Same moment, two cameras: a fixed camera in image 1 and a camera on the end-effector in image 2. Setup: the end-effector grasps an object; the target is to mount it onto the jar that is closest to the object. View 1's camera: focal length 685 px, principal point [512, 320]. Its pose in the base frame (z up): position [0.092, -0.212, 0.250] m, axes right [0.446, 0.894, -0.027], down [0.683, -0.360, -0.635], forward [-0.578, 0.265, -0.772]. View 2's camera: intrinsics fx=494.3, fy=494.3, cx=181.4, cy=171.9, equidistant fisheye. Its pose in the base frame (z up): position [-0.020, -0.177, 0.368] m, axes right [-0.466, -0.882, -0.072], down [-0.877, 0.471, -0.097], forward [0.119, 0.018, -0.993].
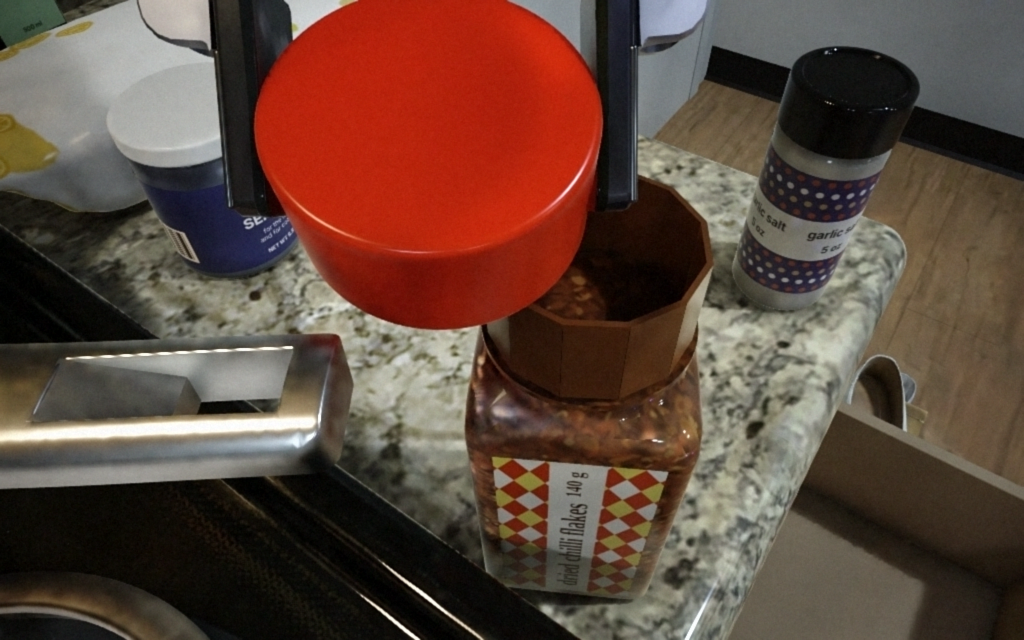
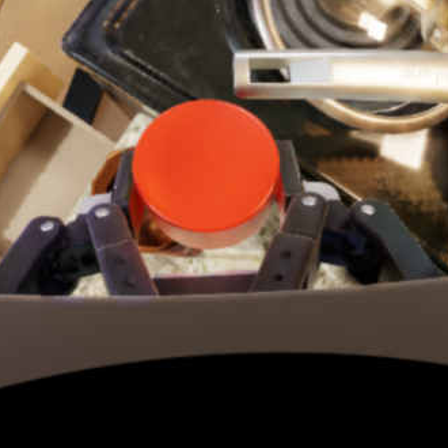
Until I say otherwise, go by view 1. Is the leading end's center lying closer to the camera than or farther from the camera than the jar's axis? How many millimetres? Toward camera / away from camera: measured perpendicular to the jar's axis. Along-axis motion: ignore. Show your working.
Leading end at [443, 205], jar at [595, 238]
Gap along the axis ≈ 13.1 mm
Pushed straight on, it lands at [450, 253]
Its miss has a component of 11.4 px closer to the camera
Scale that way ≈ 3.34 px/mm
Offset = 11.4 / 3.34 = 3.4 mm
Answer: 3.4 mm closer

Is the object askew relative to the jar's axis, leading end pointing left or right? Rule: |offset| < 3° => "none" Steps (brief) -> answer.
Leading end at [443, 205]
20 mm back along its center line: [433, 140]
If it were straight, that would be at [431, 117]
The difference has a component of 3.6 px right
At about 5.86 px/mm, that's 3.6 / 5.86 = 0.6 mm
Its back end leans asin(0.6 / 20) = 2° that way, so its leading end points left
Answer: none

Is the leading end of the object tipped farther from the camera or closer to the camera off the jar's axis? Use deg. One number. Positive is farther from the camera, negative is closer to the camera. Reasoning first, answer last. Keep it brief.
If it were straight, the object would be seen about 49° from end-on
It's seen about 33° from end-on
Its back end leans 49 - 33 = 16° closer to the camera, so its leading end points farther from the camera
Answer: 16

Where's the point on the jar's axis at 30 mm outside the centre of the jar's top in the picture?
[607, 116]

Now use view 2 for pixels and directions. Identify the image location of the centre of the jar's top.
[142, 199]

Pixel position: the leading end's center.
[209, 188]

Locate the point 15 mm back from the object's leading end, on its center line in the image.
[207, 175]

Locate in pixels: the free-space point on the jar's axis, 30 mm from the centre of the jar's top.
[130, 196]

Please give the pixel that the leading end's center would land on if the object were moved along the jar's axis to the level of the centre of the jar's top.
[210, 190]
